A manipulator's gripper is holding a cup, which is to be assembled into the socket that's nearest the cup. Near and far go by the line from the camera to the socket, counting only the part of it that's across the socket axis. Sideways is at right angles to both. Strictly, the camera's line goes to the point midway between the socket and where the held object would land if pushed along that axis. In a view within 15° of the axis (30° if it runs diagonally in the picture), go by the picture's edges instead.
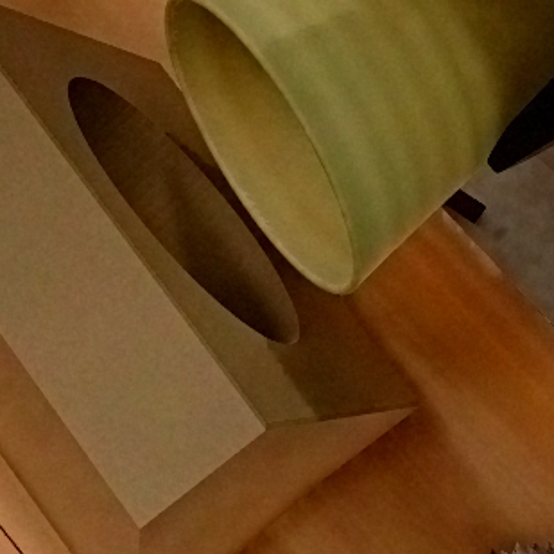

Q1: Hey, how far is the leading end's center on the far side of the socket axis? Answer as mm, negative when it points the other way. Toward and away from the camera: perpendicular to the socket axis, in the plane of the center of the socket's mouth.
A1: -0.5
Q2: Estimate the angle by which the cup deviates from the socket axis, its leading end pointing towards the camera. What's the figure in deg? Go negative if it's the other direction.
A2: 25.5
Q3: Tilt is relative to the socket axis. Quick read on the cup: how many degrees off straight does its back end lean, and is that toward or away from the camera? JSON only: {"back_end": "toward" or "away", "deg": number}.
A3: {"back_end": "away", "deg": 25.5}
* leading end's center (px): (256, 147)
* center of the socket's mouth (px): (186, 208)
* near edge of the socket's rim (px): (154, 236)
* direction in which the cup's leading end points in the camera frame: [-0.85, 0.53, -0.02]
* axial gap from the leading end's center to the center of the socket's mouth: 21.4 mm
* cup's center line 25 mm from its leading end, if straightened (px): (341, 73)
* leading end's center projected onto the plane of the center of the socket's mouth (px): (185, 208)
